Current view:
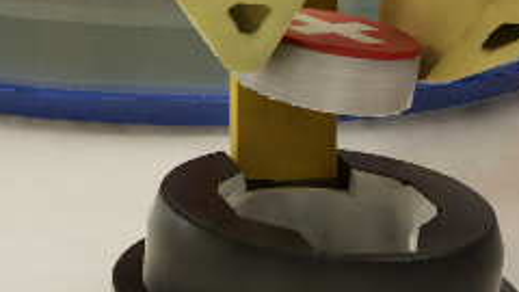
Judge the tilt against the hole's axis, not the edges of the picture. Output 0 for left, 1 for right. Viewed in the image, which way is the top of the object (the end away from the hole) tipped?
1

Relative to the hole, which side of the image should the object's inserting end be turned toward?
Right

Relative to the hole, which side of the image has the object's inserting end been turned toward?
Left

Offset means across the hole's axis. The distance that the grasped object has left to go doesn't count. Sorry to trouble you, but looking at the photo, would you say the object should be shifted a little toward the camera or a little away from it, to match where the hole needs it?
toward

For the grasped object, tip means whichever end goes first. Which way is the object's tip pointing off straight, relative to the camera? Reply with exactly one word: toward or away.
toward

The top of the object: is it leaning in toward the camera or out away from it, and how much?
Out away from the camera, 3 degrees

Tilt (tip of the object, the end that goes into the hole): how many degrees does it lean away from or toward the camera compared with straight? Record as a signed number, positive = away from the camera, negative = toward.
-3°

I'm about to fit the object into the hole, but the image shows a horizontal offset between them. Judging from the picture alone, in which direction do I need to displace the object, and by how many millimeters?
Right, 2.6 mm.

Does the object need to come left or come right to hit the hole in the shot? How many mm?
Right, 2.6 mm
